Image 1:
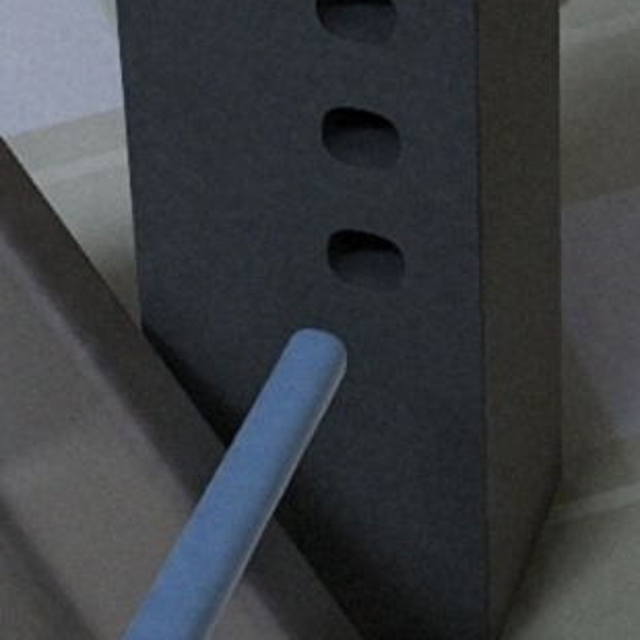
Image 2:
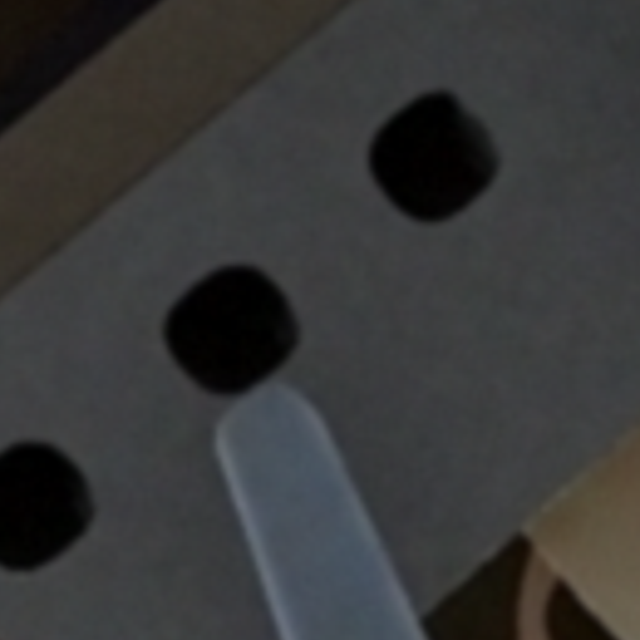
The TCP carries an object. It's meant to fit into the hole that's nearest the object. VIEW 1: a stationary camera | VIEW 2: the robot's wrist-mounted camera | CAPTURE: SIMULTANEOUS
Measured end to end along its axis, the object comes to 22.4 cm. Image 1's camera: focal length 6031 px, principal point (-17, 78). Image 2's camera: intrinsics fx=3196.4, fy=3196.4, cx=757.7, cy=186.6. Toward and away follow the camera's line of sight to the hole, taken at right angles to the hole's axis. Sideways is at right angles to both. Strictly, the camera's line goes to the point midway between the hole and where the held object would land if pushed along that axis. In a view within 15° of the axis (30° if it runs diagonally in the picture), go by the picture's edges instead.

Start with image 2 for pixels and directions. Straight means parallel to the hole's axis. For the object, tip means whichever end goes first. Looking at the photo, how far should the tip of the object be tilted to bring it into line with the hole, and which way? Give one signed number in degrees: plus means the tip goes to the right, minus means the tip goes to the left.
-4°
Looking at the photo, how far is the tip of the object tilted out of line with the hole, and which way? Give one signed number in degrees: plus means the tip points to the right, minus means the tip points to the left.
4°
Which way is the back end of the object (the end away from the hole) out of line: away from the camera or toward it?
Away from the camera
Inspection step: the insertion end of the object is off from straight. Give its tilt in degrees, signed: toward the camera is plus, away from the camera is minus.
3°
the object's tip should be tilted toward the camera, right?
no
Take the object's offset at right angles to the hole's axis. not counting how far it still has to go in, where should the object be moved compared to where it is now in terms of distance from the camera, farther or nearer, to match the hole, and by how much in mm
farther, 4.0 mm
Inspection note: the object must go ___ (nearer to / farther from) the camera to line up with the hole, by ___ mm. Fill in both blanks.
Farther from, 4.0 mm
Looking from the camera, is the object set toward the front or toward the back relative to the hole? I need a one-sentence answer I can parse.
It is set toward the front.
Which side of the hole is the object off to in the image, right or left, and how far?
Left, 1.0 mm
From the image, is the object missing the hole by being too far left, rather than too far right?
Yes
